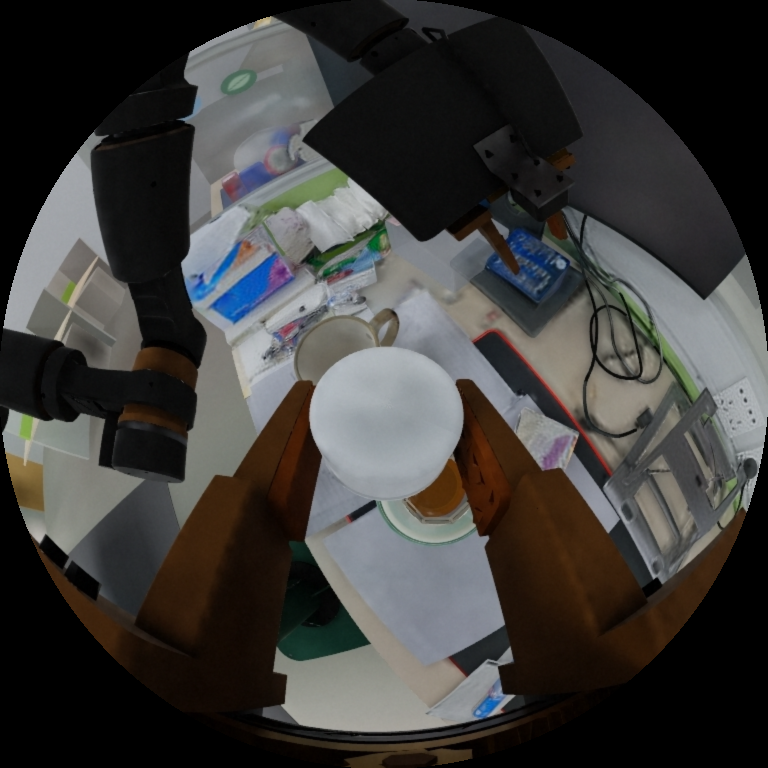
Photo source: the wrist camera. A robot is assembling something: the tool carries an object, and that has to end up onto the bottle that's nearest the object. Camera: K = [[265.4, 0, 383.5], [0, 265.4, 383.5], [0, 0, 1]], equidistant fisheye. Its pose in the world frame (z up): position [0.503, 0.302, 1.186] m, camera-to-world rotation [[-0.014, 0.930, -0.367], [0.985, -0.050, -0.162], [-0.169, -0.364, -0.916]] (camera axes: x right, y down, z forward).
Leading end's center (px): [385, 437]
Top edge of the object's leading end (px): [385, 383]
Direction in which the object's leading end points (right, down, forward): [-0.01, 0.56, 0.83]
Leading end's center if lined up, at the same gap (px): [442, 490]
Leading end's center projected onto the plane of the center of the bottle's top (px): [398, 450]
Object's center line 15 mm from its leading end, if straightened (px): [372, 422]

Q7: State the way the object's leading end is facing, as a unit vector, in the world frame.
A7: [0.21, -0.17, -0.96]

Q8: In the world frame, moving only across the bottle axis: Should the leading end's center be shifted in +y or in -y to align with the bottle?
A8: +y

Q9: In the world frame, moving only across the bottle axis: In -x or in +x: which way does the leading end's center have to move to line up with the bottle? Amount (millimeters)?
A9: +x, 12.7 mm

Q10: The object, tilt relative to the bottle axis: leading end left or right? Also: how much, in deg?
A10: Left, 10 degrees

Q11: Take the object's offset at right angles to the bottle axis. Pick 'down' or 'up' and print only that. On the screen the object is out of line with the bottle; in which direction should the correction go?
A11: down

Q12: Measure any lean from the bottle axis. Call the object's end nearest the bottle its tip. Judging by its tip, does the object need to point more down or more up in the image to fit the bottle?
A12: up

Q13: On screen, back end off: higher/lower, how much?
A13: Higher, 12°
